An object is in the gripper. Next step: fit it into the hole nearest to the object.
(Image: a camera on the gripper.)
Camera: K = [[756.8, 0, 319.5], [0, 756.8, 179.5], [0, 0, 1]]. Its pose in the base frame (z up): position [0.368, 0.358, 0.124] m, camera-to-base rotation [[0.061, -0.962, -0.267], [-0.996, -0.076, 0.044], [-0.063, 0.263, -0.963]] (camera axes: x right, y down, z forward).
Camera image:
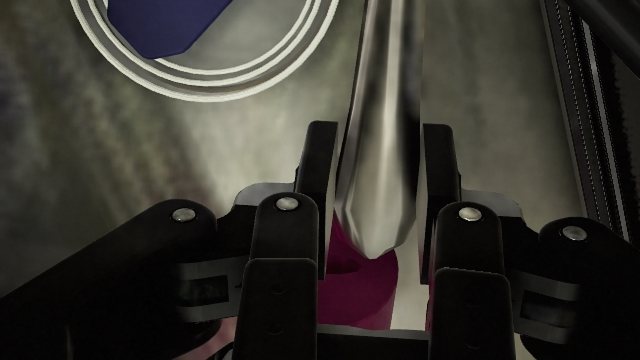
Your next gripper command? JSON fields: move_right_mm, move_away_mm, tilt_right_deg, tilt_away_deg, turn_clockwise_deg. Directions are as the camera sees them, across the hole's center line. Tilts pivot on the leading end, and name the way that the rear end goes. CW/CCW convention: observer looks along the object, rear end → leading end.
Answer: {"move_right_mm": -13.7, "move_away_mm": 6.3, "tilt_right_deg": 0, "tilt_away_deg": -6, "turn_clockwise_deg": 0}
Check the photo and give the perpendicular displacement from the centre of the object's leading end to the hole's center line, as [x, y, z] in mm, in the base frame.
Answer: [3.1, 13.8, -5.4]
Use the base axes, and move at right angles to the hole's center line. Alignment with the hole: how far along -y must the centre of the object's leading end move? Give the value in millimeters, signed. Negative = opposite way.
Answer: -13.8
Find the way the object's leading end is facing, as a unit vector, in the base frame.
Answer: [-0.91, 0.00, -0.40]
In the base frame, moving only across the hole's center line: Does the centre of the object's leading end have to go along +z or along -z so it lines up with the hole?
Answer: -z
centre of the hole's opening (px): (320, 263)
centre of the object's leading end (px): (370, 251)
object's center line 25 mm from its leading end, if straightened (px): (377, 185)
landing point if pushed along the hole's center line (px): (366, 284)
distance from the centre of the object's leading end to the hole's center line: 15.1 mm
